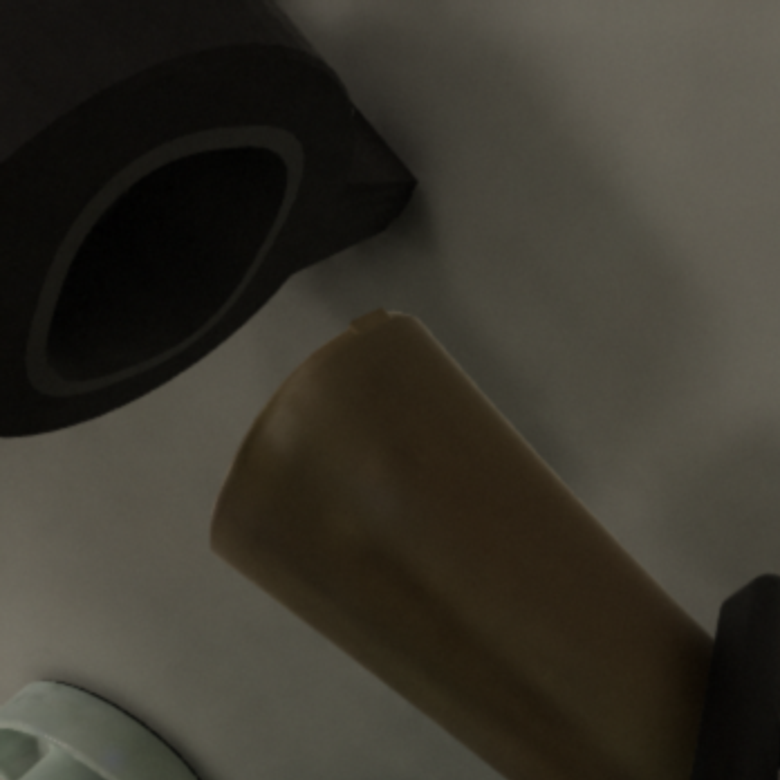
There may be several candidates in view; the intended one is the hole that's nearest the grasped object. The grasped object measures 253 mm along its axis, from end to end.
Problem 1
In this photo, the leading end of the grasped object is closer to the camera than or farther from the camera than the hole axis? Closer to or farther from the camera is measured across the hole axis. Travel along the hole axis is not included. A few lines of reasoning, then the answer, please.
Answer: Leading end at (301, 426), hole at (173, 272)
Gap along the axis ≈ 25.0 mm
Pushed straight in, it lands at (104, 228)
Its miss has a component of 77.2 px closer to the camera
Scale that way ≈ 4.9 px/mm
Offset = 77.2 / 4.9 = 15.8 mm
So: closer

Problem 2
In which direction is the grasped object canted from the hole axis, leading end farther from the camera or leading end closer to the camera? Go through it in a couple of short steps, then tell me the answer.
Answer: If it were straight, the grasped object would be seen about 80° from end-on
It's seen about 74° from end-on
Its rear end leans 80 - 74 = 6° closer to the camera, so its leading end points farther from the camera
So: farther

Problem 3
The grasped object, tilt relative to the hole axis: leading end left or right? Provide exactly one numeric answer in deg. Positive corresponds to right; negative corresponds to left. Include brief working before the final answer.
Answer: Leading end at (301, 426)
50 mm back along its center line: (640, 728)
If it were straight, that would be at (608, 736)
The difference has a component of 27.7 px right
At about 8.4 px/mm, that's 27.7 / 8.4 = 3.3 mm
Its rear end leans asin(3.3 / 50) = 4° that way, so its leading end points left
So: -4
